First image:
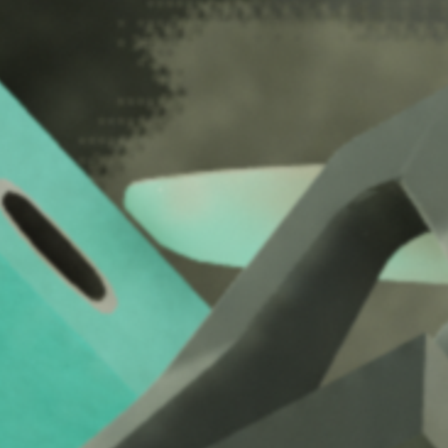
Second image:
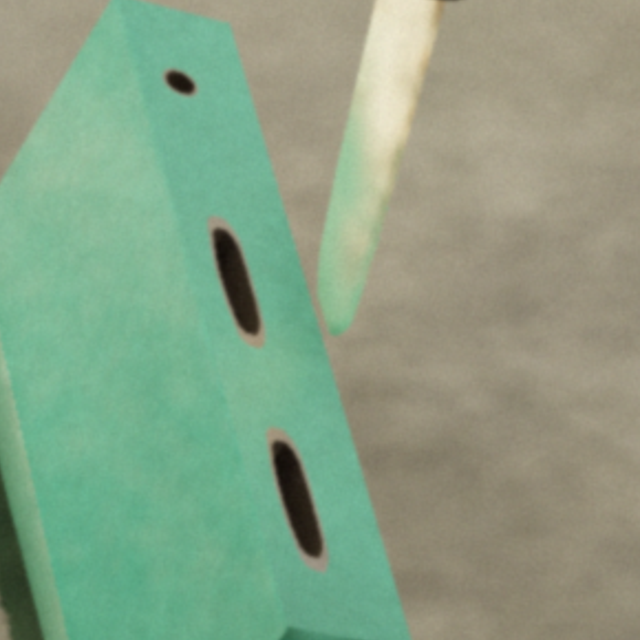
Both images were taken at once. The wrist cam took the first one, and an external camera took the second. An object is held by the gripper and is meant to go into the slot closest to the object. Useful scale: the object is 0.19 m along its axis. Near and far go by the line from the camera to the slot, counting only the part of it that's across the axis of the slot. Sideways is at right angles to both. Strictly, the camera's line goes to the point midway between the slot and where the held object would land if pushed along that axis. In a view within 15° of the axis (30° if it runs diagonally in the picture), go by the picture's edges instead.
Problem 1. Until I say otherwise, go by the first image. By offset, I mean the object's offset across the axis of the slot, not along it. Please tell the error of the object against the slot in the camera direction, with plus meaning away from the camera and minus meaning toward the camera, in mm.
+10.1 mm
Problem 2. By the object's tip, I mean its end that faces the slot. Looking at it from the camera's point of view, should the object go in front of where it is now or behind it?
front
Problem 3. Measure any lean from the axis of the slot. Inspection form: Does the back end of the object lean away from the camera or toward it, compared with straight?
The back end leans 14.4° toward the camera.
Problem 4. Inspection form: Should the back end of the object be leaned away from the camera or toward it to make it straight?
The back end should be leaned 14.4° away from the camera.
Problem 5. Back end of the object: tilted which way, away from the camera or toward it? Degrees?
Toward the camera, 14.4°
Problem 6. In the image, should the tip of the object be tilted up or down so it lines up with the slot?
down
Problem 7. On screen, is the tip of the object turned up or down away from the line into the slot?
up
